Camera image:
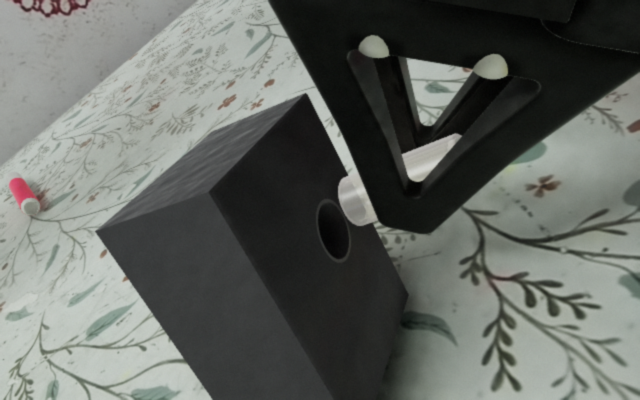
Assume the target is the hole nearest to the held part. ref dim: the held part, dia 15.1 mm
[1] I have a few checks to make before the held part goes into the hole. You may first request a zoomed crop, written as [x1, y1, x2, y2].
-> [260, 120, 450, 310]
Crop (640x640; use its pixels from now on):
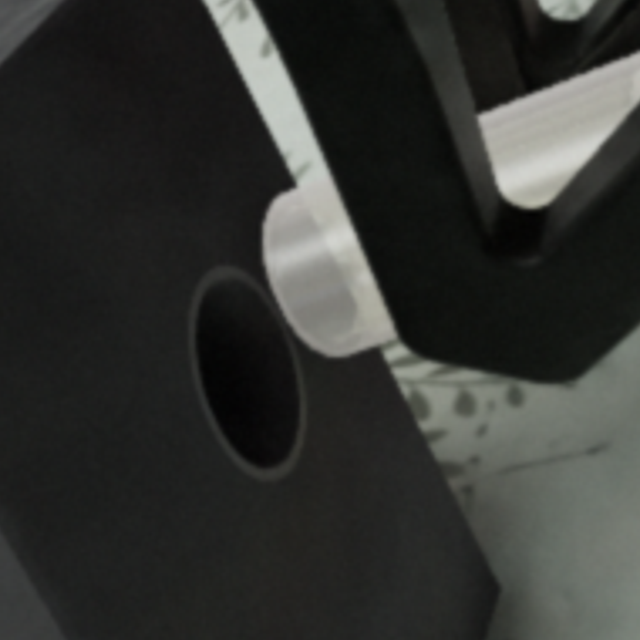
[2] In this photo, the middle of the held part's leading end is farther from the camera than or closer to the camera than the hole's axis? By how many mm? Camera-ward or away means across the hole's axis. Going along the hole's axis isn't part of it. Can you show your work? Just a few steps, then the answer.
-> Leading end at (314, 274), hole at (249, 372)
Gap along the axis ≈ 3.0 mm
Pushed straight in, it lands at (284, 283)
Its miss has a component of 57.9 px farther from the camera
Scale that way ≈ 5.41 px/mm
Offset = 57.9 / 5.41 = 10.7 mm
=> 10.7 mm farther
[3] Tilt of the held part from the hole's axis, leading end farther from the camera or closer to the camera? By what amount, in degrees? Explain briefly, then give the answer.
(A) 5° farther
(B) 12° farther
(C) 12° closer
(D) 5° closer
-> If it were straight, the held part would be seen about 64° from end-on
It's seen about 59° from end-on
Its rear end leans 64 - 59 = 5° closer to the camera, so its leading end points farther from the camera
=> A
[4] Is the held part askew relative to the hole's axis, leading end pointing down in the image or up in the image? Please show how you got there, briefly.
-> Leading end at (314, 274)
20 mm back along its center line: (512, 201)
If it were straight, that would be at (524, 213)
The difference has a component of 14.7 px up in the image
At about 12.17 px/mm, that's 14.7 / 12.17 = 1.2 mm
Its rear end leans asin(1.2 / 20) = 3° that way, so its leading end points down in the image
=> down
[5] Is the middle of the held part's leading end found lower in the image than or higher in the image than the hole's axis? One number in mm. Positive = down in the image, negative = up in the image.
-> -6.5
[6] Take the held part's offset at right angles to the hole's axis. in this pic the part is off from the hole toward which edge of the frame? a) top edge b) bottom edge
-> a
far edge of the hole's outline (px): (292, 358)
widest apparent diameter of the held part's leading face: 173 px
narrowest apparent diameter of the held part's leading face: 88 px
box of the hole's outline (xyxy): [196, 277, 299, 468]
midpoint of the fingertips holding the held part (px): (508, 239)
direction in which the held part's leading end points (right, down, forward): [-0.78, 0.30, 0.55]
